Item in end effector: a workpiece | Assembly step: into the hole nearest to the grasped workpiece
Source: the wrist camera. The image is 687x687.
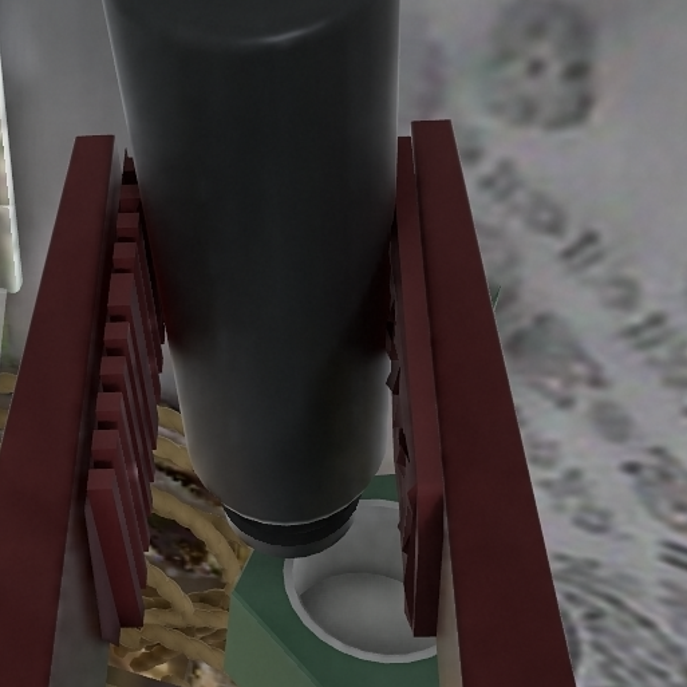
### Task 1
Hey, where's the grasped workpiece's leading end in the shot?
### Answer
(291, 501)

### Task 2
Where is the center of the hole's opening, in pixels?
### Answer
(382, 577)

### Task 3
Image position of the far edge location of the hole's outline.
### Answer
(393, 507)

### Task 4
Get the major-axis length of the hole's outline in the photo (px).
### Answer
182 px

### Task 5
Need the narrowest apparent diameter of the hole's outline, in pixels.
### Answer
145 px

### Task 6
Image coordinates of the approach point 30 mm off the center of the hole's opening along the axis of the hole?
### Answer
(416, 429)

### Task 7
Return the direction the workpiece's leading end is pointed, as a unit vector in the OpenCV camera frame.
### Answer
[0.08, 0.56, 0.82]

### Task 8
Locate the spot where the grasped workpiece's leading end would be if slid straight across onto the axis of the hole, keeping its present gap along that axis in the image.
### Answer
(399, 503)

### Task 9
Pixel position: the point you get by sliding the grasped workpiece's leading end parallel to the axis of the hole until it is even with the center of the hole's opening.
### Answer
(280, 576)

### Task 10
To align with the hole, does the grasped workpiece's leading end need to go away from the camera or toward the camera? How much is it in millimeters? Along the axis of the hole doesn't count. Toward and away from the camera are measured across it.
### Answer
away, 3.0 mm

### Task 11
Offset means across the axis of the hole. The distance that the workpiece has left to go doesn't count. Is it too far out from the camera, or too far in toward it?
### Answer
Too far in toward the camera, 3.0 mm.

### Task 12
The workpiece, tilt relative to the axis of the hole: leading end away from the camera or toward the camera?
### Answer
away

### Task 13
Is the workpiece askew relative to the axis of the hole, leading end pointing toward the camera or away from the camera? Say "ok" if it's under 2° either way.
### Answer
away
